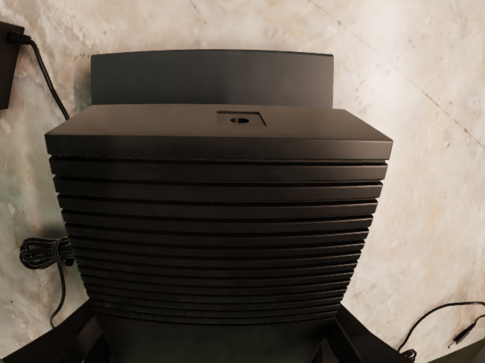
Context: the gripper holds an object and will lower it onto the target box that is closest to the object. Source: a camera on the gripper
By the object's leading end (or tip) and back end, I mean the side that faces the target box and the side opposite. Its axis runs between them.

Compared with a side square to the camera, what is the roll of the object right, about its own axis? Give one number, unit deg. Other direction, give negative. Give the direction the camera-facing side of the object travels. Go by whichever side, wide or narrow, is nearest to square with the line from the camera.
+0.5
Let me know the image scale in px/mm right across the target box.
2.3
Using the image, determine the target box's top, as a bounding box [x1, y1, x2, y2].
[89, 53, 334, 344]
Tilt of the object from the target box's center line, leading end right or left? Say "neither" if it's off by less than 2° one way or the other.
neither
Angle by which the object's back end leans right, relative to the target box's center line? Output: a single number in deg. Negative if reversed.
-0.4
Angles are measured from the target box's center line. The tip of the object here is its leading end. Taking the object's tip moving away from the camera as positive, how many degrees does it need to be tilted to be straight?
8.9°
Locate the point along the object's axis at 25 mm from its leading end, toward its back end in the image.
(213, 353)
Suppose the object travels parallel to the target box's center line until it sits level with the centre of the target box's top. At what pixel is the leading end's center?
(214, 254)
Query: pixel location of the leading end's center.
(214, 296)
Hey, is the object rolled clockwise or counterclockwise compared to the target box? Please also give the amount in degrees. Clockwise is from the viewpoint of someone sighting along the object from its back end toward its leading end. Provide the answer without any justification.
Clockwise, 0.8°
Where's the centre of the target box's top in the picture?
(211, 235)
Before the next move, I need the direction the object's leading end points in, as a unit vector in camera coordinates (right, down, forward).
[0.03, -0.36, 0.93]
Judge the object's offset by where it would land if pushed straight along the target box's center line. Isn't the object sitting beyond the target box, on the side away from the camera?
Yes
